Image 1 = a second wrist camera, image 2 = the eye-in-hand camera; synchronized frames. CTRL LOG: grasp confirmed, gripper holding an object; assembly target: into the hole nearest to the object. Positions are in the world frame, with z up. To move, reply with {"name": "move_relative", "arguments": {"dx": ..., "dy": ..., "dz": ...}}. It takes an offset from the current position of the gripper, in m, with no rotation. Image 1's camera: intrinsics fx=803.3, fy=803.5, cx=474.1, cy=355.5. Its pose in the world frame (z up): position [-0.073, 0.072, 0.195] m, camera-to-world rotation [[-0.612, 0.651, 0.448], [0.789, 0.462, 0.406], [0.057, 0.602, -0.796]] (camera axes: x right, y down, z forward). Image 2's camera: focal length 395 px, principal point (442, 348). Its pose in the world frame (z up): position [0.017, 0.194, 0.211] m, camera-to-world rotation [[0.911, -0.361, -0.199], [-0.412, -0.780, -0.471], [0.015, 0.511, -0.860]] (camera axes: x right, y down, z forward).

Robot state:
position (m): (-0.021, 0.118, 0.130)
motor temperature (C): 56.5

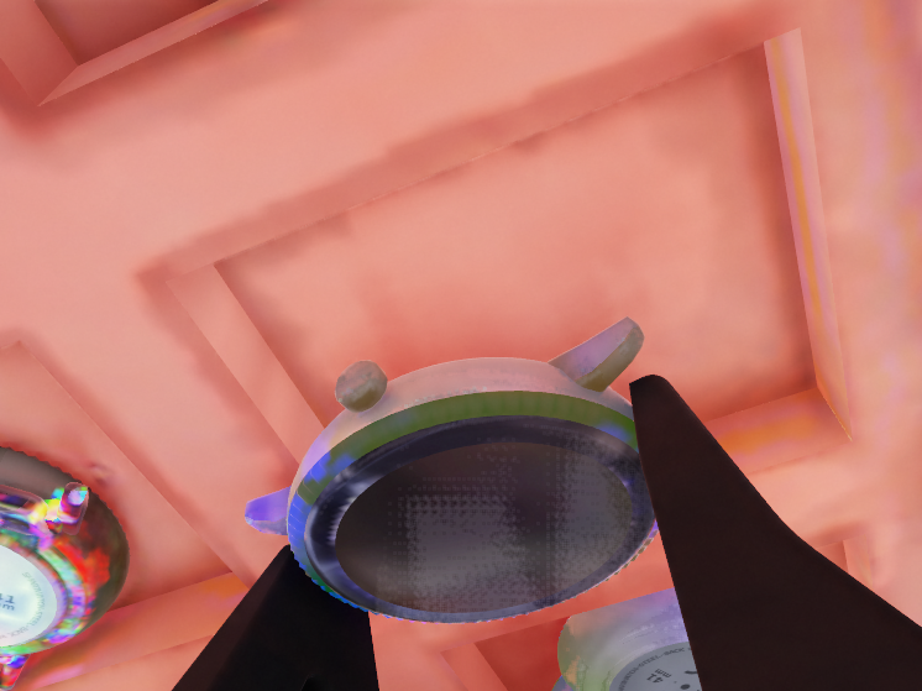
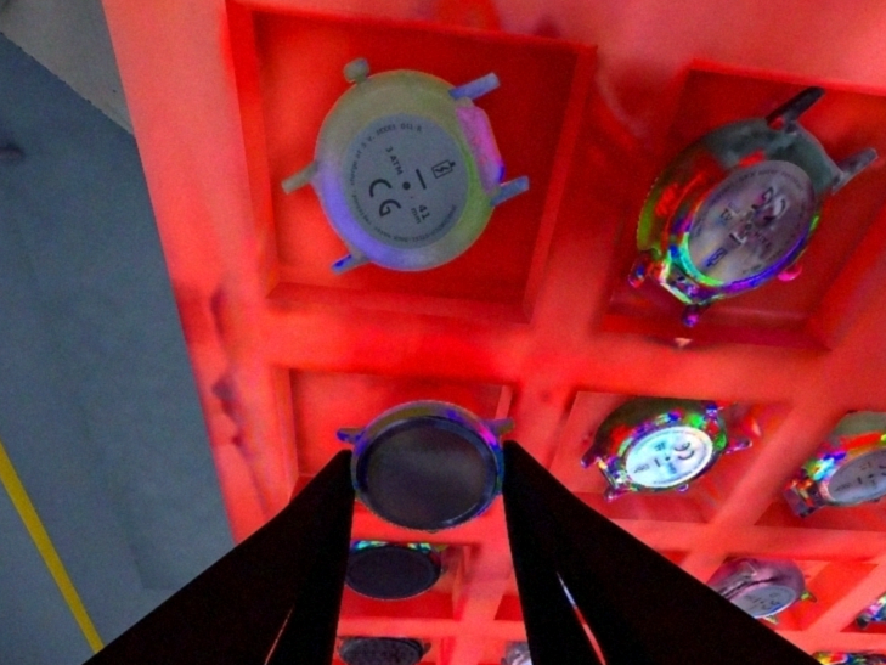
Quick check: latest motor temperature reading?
56.5 C

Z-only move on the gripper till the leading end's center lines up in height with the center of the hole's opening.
{"name": "move_relative", "arguments": {"dx": 0.000, "dy": 0.000, "dz": -0.006}}

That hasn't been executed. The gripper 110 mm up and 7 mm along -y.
{"name": "move_relative", "arguments": {"dx": 0.000, "dy": -0.007, "dz": 0.110}}
